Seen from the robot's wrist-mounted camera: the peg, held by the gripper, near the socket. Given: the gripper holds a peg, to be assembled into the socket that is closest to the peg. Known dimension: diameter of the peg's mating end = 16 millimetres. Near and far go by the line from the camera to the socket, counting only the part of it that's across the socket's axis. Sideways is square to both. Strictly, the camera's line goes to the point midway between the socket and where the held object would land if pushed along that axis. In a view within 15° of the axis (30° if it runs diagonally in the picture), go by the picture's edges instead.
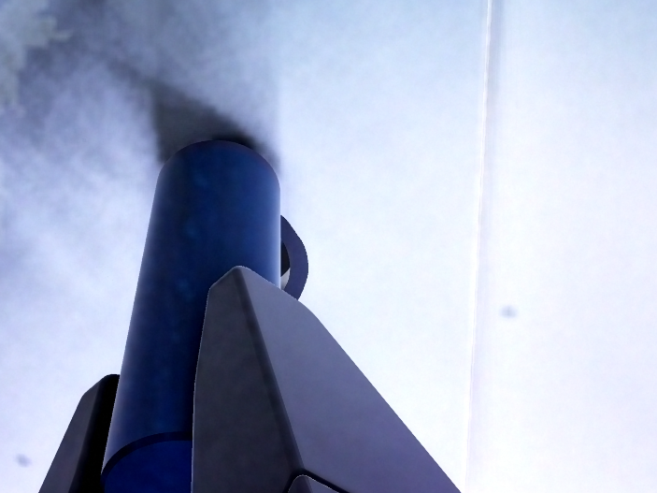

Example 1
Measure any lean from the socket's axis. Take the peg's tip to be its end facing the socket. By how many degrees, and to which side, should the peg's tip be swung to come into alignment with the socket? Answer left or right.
11.3 degrees, right
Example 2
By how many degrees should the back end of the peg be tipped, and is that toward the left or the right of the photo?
11.3°, toward the left.
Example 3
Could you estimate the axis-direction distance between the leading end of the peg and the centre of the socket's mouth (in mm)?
4 mm
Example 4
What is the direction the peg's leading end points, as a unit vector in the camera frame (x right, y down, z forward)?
[0.05, -0.58, 0.81]
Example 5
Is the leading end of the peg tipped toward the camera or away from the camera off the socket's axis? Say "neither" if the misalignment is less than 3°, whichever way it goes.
toward
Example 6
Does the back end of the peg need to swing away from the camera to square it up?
No
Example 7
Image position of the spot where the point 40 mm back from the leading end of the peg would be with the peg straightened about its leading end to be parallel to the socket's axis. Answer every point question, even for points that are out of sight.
x=127, y=367
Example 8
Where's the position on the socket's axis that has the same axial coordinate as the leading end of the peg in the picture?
x=222, y=275
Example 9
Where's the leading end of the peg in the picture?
x=218, y=192
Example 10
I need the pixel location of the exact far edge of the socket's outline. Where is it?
x=205, y=310
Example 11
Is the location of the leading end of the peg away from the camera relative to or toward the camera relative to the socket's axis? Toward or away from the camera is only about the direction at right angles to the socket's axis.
toward
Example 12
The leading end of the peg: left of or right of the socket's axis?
left
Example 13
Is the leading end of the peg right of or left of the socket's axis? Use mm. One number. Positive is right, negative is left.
-5
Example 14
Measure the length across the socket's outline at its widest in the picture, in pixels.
125 px
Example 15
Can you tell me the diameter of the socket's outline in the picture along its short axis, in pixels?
107 px
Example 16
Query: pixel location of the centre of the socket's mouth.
x=228, y=262
